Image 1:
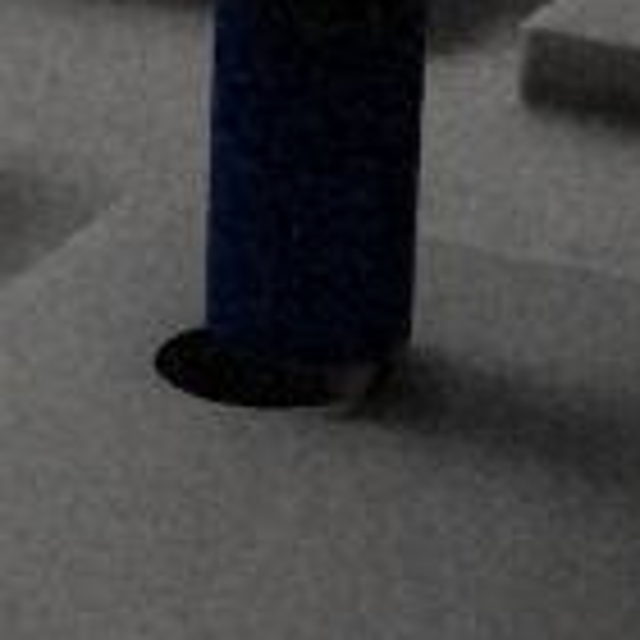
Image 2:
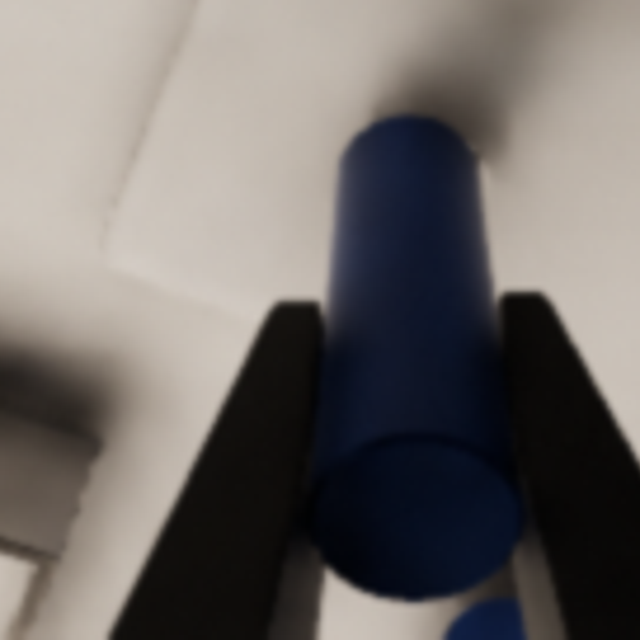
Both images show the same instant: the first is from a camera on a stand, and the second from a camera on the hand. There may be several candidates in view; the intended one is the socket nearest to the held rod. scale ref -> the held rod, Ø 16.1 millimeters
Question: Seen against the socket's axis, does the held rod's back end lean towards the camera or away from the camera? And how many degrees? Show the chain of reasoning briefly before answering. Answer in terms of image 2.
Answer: If it were straight, the held rod would be seen about 30° from end-on
It's seen about 31° from end-on
Its back end leans 31 - 30 = 1° away from the camera, so its leading end points towards the camera
Final answer: Away, 1°

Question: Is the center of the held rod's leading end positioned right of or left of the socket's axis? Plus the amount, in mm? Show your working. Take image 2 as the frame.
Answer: Leading end at (407, 176), socket at (414, 188)
Gap along the axis ≈ 2.7 mm
Pushed straight in, it lands at (407, 164)
Its miss has a component of 6.7 px left
Scale that way ≈ 8.6 px/mm
Offset = 6.7 / 8.6 = 0.8 mm
Final answer: Left, 0.8 mm

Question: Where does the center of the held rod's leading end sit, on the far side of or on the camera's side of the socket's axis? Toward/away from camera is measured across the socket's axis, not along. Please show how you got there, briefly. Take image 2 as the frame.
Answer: Image 2: leading end at (407, 176), socket at (414, 188)
Image 1: leading end at (307, 329), socket at (265, 363)
Let g be the gap along the axis, d the offset away from image 2's camera, and s the offset to the right in image 2
s ≈ -0.8 mm
In image 2 it looks -1.3 mm out along the axis: 0.51 g + 0.86 d = -1.3
In image 1 it looks 2.8 mm out along the axis: 0.92 g - 0.01 d - 0.39 s = 2.8
Solving: g = 2.7 mm, d = -3.1 mm
Final answer: Camera's side
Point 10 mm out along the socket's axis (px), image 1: (271, 243)
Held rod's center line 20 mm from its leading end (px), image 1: (317, 86)
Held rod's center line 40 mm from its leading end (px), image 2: (414, 433)
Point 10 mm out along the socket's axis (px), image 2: (415, 235)
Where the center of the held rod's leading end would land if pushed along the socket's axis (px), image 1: (306, 361)

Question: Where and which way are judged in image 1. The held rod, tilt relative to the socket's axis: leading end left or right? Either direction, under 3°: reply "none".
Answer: none

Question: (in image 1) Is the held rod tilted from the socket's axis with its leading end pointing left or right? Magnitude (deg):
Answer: Right, 1°
